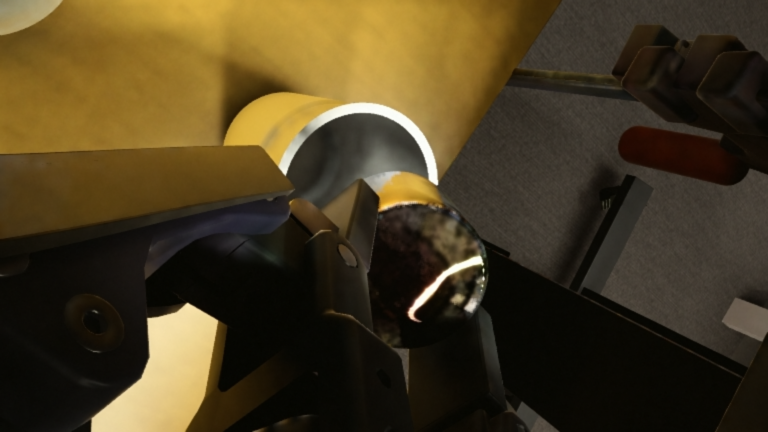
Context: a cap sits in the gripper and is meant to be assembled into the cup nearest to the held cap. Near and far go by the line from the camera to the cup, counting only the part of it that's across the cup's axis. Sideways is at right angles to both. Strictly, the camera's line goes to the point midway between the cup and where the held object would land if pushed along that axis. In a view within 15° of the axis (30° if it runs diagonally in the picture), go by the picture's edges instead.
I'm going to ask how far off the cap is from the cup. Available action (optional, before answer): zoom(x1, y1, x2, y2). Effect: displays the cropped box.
zoom(180, 0, 600, 420)
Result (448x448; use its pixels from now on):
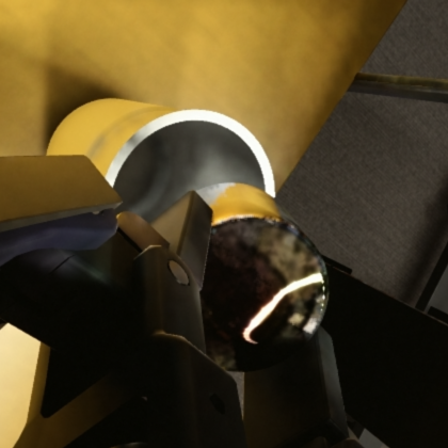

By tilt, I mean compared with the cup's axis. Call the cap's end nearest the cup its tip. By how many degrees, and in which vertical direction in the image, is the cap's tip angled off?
13° up

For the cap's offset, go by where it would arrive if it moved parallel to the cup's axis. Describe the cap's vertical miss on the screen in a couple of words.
Too far down

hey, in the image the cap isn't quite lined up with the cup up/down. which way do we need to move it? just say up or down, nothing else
up

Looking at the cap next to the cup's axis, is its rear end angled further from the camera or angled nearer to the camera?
nearer

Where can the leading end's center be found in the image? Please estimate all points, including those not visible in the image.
(227, 252)

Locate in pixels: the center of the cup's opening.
(190, 205)

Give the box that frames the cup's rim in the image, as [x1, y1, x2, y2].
[108, 120, 264, 286]

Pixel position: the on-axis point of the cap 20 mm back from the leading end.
(239, 282)

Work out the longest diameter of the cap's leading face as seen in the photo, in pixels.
144 px

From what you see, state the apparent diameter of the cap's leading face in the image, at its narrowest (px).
133 px

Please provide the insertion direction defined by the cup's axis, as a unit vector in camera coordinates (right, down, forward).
[-0.44, -0.24, 0.86]

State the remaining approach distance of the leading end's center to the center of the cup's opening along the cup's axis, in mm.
32.7 mm

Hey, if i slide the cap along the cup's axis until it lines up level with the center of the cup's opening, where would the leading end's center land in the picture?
(177, 222)
